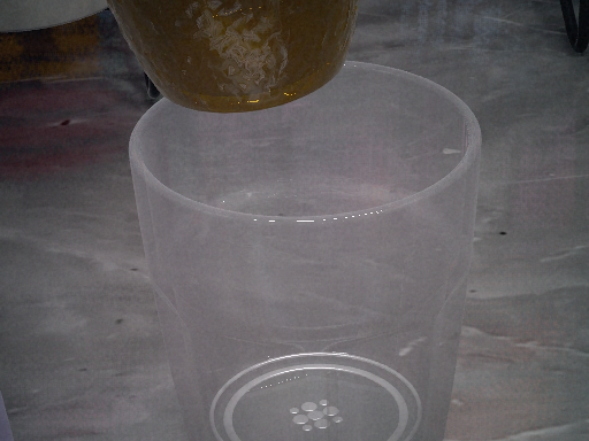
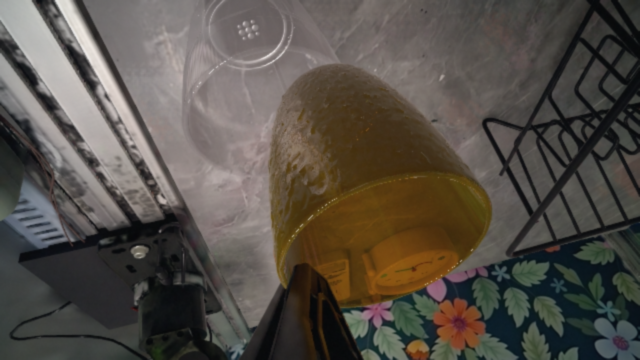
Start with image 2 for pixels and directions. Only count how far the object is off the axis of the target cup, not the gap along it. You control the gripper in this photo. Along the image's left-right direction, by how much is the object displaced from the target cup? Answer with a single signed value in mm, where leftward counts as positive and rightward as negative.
-27.4 mm

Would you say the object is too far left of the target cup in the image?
No

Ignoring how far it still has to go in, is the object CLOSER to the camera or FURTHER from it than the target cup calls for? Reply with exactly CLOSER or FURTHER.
CLOSER

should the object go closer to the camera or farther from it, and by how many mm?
farther from the camera, 3.1 mm

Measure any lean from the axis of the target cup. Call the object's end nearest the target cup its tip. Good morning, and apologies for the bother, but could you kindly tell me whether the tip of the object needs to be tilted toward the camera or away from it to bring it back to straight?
Toward

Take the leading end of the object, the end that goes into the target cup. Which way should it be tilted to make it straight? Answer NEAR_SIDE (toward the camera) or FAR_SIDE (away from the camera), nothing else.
NEAR_SIDE

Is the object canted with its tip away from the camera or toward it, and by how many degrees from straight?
Tip away from the camera, 6°
